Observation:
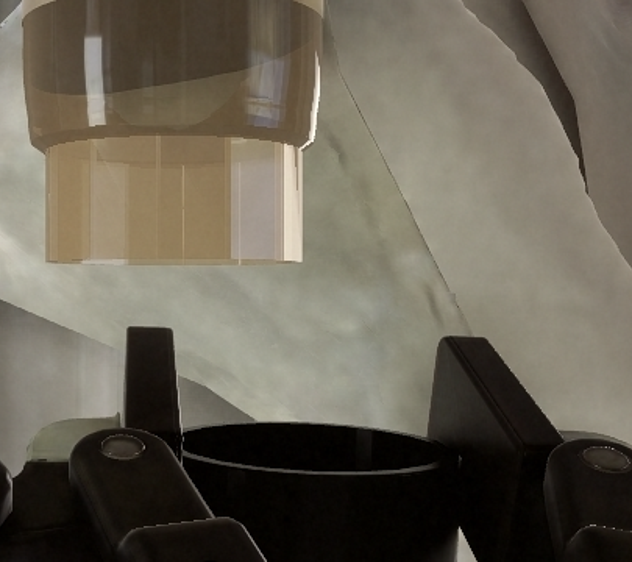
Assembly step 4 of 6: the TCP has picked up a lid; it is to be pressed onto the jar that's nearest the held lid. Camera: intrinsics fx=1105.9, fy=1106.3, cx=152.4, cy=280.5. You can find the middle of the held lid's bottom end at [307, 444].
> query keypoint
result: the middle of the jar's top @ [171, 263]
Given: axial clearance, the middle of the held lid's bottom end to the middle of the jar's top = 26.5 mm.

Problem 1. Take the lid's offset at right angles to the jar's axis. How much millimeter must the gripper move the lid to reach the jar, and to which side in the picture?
20 mm to the left
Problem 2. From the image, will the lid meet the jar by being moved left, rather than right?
Yes
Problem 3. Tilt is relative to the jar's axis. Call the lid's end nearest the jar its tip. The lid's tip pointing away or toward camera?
toward
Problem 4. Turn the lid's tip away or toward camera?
away
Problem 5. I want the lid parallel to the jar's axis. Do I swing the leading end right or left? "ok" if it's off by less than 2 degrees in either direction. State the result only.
ok
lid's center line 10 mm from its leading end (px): [305, 511]
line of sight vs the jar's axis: 89 degrees
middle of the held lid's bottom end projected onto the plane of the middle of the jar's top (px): [309, 265]
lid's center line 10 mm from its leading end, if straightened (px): [306, 512]
